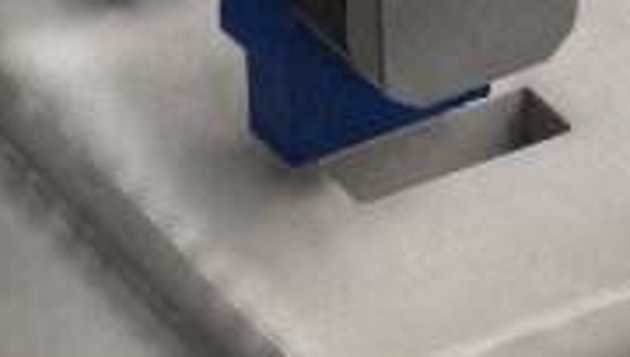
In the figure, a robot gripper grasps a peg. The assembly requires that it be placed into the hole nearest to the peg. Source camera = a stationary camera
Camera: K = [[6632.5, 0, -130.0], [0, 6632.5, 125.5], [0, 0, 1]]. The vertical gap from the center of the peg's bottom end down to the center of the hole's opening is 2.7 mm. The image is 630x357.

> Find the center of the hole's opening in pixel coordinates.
[443, 143]
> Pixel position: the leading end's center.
[370, 112]
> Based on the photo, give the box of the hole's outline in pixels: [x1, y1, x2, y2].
[312, 83, 574, 204]
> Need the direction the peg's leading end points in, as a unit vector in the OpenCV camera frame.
[0.07, 0.83, 0.55]
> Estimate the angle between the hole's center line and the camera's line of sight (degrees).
56
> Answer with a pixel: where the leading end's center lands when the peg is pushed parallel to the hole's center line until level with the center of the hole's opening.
[371, 140]
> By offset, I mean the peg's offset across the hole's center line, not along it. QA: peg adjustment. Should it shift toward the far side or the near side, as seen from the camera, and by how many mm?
Near side, 0.9 mm
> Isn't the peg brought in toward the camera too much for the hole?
No
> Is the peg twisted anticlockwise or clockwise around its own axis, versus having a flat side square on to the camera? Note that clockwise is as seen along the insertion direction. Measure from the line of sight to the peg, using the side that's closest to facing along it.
anticlockwise
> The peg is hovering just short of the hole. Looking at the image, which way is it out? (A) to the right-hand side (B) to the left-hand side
B
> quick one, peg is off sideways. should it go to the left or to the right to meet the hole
to the right
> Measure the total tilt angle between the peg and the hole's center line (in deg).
1
